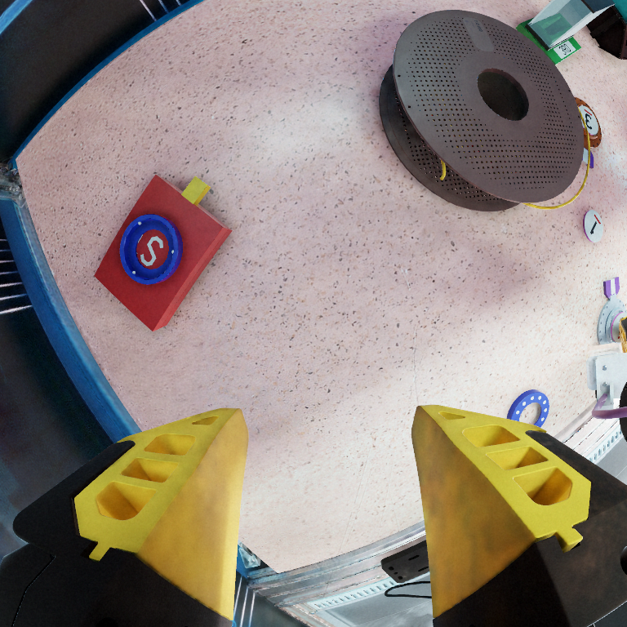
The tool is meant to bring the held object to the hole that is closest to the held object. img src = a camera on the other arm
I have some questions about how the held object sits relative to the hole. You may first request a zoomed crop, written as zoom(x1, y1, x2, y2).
zoom(527, 280, 627, 380)
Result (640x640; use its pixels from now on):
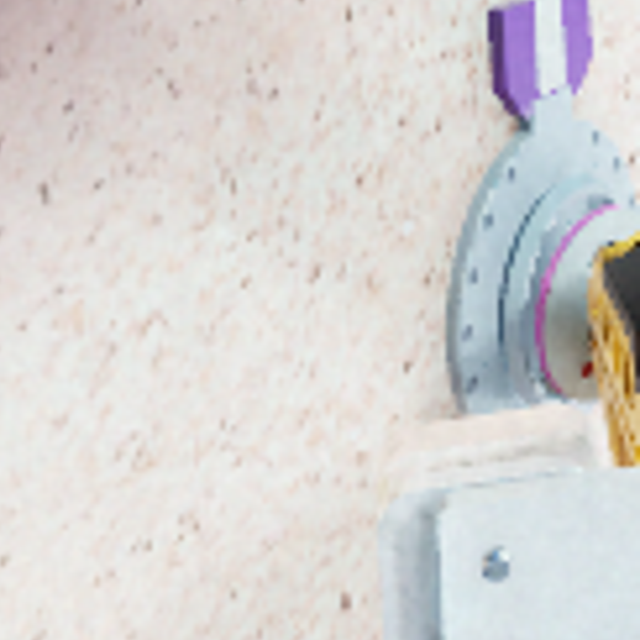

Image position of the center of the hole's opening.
x=581, y=298

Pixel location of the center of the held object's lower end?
x=597, y=303

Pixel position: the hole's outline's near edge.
x=530, y=283

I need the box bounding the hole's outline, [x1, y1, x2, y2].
[526, 195, 632, 398]

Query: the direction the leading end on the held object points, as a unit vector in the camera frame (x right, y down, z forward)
[0.18, -0.21, 0.96]

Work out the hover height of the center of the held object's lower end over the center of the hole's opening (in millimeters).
5.0

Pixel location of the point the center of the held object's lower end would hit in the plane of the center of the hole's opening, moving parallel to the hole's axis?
x=580, y=298

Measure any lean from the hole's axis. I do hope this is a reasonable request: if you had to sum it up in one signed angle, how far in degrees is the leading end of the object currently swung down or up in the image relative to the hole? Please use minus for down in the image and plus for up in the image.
+4°

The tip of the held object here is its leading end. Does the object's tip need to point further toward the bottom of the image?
Yes

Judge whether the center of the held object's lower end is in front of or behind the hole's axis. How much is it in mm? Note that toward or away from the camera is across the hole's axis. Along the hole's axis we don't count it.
0.4 mm in front

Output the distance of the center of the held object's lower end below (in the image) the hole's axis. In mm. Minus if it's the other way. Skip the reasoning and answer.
0.1

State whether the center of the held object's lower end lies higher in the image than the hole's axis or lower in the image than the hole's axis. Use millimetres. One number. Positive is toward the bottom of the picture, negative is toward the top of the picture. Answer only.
0.1

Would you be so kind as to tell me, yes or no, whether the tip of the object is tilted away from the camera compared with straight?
Yes
